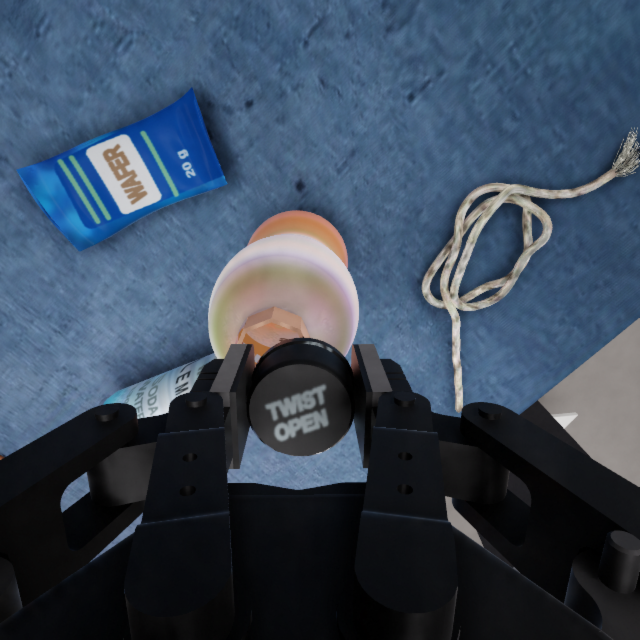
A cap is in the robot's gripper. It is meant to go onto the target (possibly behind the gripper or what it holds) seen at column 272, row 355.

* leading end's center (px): (303, 386)
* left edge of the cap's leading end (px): (251, 380)
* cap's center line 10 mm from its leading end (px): (302, 400)
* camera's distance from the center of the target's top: 16.9 cm
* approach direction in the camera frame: [-0.01, -0.32, 0.95]
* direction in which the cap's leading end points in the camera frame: [-0.02, -0.30, 0.95]
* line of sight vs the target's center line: 23 degrees
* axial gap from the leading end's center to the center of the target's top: 16 mm
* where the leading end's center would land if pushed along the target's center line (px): (303, 365)
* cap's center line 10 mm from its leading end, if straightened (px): (302, 401)
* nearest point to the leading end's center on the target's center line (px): (268, 375)
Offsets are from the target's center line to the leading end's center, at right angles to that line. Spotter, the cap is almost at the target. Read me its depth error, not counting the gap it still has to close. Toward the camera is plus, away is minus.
-2 mm
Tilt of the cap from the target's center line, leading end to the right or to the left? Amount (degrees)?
0 degrees
